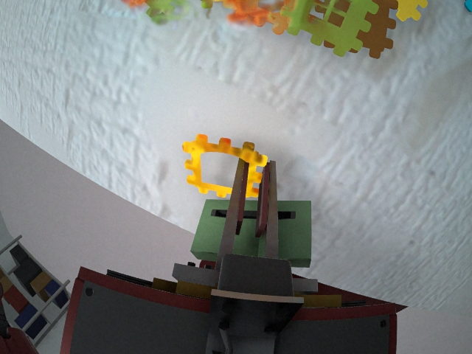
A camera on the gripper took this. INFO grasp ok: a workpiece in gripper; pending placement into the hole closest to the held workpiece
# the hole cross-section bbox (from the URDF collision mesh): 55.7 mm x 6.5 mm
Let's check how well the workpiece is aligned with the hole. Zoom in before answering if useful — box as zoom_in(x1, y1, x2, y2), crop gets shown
zoom_in(140, 80, 370, 310)
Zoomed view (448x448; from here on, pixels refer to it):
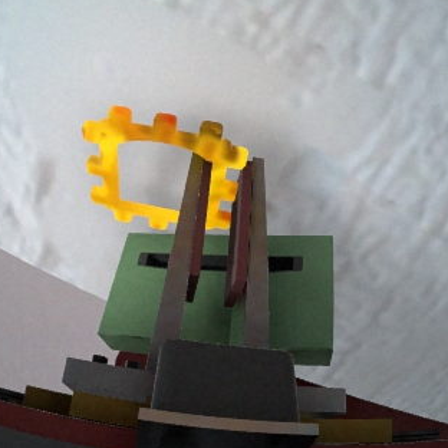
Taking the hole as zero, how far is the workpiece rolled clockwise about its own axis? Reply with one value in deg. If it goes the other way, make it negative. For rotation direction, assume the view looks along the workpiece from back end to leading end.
0
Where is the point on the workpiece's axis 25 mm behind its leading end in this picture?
(160, 182)
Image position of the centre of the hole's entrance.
(217, 263)
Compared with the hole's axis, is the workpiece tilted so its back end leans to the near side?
Yes
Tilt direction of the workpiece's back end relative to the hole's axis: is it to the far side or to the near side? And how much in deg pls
5° to the near side
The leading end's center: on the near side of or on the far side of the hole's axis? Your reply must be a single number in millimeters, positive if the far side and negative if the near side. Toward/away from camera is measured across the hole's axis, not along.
+21
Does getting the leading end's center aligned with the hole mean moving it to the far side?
No
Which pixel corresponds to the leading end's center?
(158, 226)
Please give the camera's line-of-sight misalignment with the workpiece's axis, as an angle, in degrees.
38
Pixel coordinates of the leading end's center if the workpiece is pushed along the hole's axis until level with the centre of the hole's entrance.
(162, 236)
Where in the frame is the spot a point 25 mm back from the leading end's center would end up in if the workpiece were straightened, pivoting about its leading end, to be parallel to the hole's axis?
(140, 182)
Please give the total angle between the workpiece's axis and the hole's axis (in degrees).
16
